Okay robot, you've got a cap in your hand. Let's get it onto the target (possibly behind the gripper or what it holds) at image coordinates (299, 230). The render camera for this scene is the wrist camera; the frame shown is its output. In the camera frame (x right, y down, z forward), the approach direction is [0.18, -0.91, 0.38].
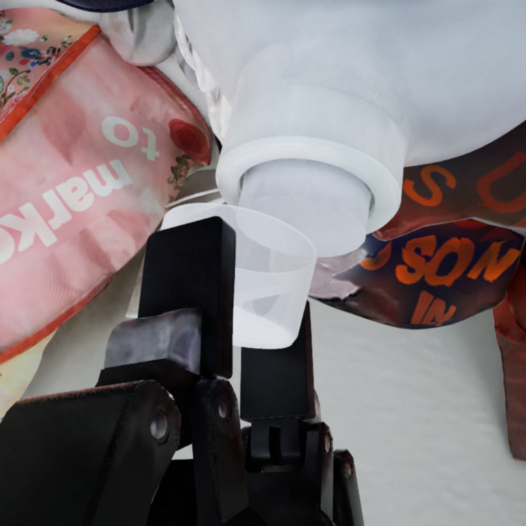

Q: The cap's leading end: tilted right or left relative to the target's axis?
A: Right
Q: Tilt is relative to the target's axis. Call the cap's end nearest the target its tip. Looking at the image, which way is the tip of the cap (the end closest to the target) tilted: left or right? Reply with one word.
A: right
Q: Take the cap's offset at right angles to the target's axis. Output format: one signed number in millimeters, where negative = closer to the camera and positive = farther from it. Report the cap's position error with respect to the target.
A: -3.1
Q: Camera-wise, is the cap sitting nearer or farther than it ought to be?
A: nearer
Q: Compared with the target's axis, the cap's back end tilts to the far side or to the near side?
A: Far side
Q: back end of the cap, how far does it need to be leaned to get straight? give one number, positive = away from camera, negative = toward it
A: -2°
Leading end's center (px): [240, 242]
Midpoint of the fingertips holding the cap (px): [240, 264]
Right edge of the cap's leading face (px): [316, 259]
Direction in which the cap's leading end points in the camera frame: [0.22, -0.91, 0.35]
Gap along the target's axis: 9.2 mm
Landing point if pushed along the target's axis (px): [246, 215]
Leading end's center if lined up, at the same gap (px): [295, 257]
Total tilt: 3°
